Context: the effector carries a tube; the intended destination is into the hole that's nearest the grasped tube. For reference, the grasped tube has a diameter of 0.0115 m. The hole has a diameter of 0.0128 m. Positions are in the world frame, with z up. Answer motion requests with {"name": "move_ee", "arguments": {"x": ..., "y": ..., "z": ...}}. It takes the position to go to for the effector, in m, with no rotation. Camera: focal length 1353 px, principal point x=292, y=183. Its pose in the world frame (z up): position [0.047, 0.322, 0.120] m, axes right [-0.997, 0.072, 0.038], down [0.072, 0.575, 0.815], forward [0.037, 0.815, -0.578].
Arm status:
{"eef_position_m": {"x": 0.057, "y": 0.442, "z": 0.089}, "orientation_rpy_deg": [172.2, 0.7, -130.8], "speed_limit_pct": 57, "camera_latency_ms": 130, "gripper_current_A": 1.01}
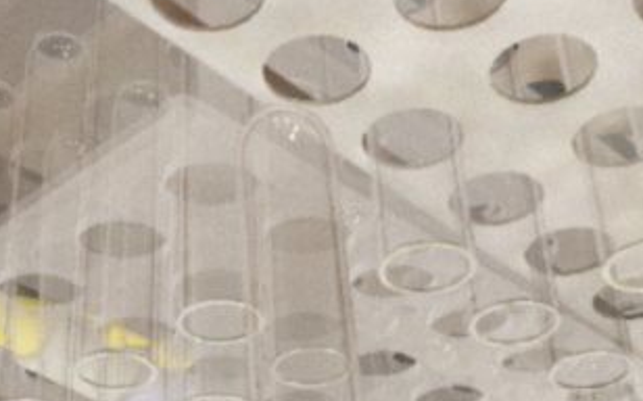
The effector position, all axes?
{"x": 0.057, "y": 0.442, "z": 0.089}
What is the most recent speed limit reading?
57%
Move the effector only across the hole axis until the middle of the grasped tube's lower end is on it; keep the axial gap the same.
{"name": "move_ee", "arguments": {"x": 0.052, "y": 0.439, "z": 0.089}}
